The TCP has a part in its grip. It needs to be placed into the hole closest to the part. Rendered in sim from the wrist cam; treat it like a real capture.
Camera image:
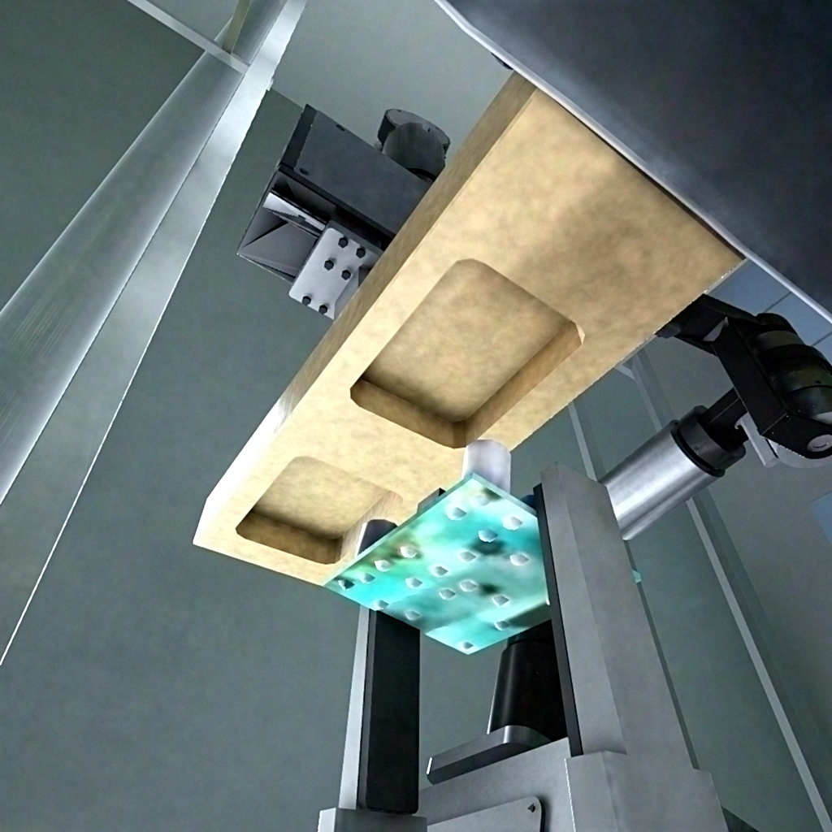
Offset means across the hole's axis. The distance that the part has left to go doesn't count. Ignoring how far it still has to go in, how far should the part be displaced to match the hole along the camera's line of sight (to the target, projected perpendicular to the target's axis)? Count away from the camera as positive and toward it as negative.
-18.4 mm
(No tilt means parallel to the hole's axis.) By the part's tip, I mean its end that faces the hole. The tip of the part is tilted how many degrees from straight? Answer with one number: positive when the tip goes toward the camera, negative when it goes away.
-2°
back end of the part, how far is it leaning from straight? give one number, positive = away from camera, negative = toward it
-2°
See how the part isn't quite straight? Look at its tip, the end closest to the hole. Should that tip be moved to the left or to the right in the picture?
Left
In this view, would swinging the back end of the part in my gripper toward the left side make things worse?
Yes
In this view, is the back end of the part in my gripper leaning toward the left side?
Yes
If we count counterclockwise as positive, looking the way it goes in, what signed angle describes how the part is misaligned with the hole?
-2°
